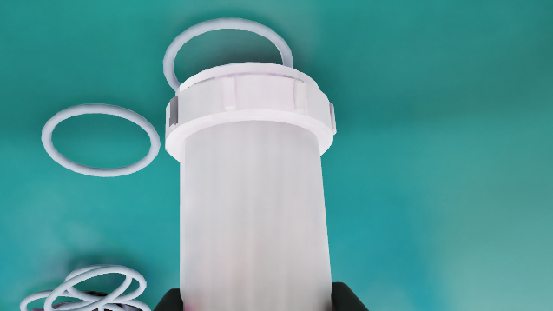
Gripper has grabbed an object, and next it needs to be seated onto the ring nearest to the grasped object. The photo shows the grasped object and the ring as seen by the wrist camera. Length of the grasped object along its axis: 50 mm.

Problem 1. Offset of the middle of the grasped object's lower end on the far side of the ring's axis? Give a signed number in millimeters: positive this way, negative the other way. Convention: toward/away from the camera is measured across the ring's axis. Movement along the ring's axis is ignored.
1.9
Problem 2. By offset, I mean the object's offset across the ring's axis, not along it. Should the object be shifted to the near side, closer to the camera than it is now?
Yes
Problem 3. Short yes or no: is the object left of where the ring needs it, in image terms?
No
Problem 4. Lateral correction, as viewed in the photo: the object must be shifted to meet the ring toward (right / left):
Left
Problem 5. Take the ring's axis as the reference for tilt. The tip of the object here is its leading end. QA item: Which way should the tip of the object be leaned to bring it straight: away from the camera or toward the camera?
The tip should be leaned 15° away from the camera.
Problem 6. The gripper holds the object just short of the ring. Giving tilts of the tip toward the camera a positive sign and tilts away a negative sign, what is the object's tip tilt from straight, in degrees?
+15°
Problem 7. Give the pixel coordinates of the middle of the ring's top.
(228, 70)
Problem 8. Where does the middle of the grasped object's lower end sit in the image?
(247, 95)
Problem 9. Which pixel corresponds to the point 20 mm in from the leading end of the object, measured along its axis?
(252, 199)
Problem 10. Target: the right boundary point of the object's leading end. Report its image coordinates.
(319, 92)
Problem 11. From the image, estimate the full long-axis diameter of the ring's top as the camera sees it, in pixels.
130
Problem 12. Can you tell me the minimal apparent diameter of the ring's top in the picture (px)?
90
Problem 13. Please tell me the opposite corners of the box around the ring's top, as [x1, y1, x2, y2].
[163, 22, 293, 112]
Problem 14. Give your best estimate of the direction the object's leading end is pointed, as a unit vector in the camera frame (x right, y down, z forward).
[-0.05, -0.92, 0.40]
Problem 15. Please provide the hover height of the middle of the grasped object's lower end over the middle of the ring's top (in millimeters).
4.6
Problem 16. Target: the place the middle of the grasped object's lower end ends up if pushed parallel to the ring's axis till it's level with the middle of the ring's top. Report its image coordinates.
(246, 76)
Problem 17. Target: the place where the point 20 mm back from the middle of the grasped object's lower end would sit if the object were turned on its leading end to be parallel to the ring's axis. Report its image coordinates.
(253, 186)
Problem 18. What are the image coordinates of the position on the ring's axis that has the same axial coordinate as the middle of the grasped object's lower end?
(229, 89)
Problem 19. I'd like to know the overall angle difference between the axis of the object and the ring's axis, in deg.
15
